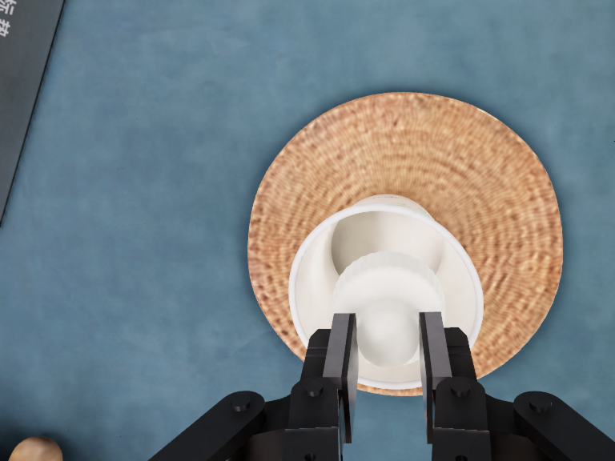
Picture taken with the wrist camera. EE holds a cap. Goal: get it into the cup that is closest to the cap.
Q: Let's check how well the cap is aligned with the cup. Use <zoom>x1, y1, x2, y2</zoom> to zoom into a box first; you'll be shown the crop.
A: <zoom>190, 70, 530, 410</zoom>
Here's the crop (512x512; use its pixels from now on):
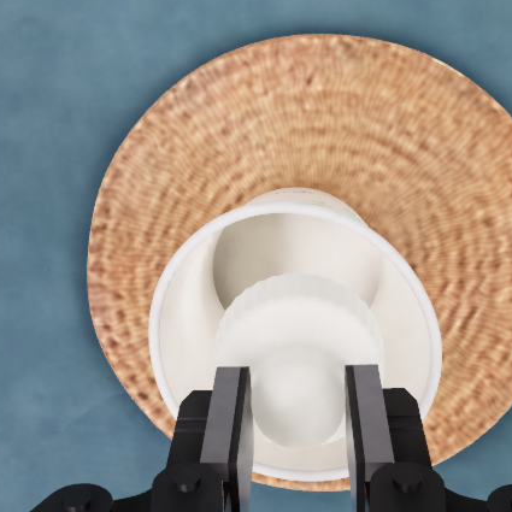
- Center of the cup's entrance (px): (294, 347)
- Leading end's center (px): (298, 349)
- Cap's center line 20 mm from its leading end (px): (298, 390)
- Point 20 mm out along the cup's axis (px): (292, 376)
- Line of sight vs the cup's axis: 19°
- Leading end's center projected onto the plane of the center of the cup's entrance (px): (299, 330)
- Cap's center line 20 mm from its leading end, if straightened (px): (296, 380)

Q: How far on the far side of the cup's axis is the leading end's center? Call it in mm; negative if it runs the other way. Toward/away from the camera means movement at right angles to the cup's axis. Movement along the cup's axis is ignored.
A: -4.6

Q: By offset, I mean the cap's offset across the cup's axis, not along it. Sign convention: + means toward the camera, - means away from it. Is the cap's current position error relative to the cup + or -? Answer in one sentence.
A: The error is +.

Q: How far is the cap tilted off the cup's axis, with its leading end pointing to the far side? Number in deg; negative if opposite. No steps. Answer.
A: -7

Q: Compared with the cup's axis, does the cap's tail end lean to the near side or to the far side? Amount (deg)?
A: 7° to the far side
